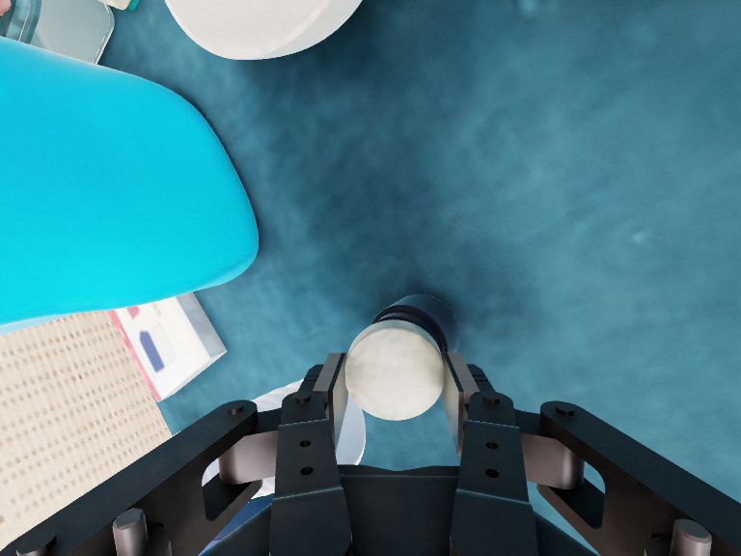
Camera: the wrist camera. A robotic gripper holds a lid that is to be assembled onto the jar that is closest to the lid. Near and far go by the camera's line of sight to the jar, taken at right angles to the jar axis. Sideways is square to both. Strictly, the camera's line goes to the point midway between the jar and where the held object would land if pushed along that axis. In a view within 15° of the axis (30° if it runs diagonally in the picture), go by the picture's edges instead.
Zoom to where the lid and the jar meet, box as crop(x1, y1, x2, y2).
crop(310, 310, 480, 480)
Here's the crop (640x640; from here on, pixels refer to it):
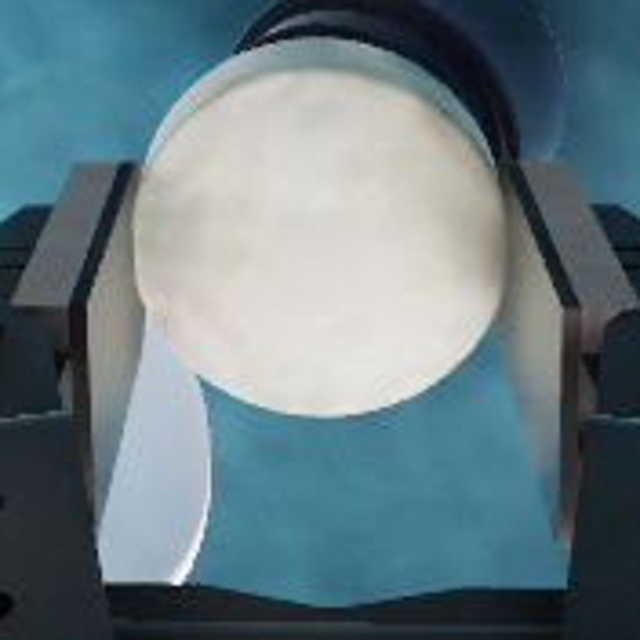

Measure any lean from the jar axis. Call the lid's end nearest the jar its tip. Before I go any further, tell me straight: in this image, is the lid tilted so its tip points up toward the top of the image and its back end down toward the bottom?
Yes

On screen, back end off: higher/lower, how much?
Lower, 19°

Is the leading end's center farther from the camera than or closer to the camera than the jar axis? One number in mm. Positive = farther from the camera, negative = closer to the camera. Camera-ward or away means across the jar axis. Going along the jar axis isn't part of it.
-2.2

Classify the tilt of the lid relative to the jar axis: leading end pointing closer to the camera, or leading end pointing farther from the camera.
farther
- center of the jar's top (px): (327, 169)
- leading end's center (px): (318, 205)
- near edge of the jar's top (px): (420, 80)
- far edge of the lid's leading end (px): (209, 330)
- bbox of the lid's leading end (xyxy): [140, 36, 498, 365]
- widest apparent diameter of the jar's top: 295 px
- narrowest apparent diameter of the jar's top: 242 px
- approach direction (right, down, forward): [0.46, -0.20, 0.86]
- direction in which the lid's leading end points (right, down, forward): [0.05, -0.23, 0.97]
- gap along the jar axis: 9.8 mm
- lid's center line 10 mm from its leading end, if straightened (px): (279, 243)
